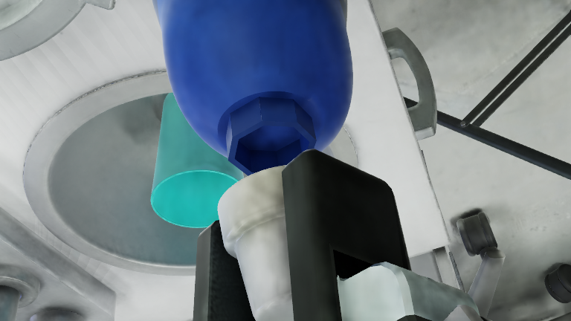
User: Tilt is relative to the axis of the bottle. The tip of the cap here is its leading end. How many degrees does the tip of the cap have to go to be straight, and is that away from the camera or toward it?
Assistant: 10°, away from the camera

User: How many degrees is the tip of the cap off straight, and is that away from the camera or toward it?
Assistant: 10°, toward the camera

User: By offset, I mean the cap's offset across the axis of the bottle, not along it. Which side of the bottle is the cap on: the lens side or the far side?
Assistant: the lens side

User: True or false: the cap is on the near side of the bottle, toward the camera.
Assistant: True

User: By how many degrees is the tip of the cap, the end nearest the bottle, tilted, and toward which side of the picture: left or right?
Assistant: 6° to the left

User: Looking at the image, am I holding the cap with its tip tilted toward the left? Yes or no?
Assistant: Yes
